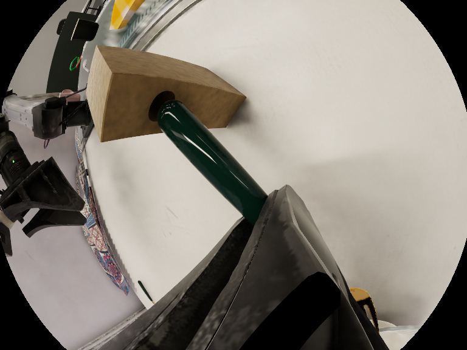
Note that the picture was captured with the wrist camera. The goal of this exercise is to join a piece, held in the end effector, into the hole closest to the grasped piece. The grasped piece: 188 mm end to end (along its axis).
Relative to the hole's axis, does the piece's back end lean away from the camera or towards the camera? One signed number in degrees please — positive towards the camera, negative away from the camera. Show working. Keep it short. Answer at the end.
If it were straight, the piece would be seen about 45° from end-on
It's seen about 56° from end-on
Its back end leans 56 - 45 = 11° away from the camera, so its leading end points towards the camera
So: -11
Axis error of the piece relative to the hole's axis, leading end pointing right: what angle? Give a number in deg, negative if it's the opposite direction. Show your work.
Leading end at [163, 107]
50 mm back along its center line: [248, 198]
If it were straight, that would be at [248, 200]
The difference has a component of 1.7 px right
At about 2.96 px/mm, that's 1.7 / 2.96 = 0.6 mm
Its back end leans asin(0.6 / 50) = 1° that way, so its leading end points left
So: -1
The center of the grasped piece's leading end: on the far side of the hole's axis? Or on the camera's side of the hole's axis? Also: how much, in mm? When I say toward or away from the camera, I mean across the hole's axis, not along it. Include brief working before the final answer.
Leading end at [163, 107], hole at [161, 106]
Gap along the axis ≈ 1.7 mm
Pushed straight in, it lands at [161, 105]
Its miss has a component of 0.9 px towards the camera
Scale that way ≈ 1.6 px/mm
Offset = 0.9 / 1.6 = 0.6 mm
So: camera's side, 0.6 mm
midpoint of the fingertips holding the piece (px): [284, 228]
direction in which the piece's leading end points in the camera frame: [-0.68, -0.73, 0.01]
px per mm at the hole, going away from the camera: 1.6
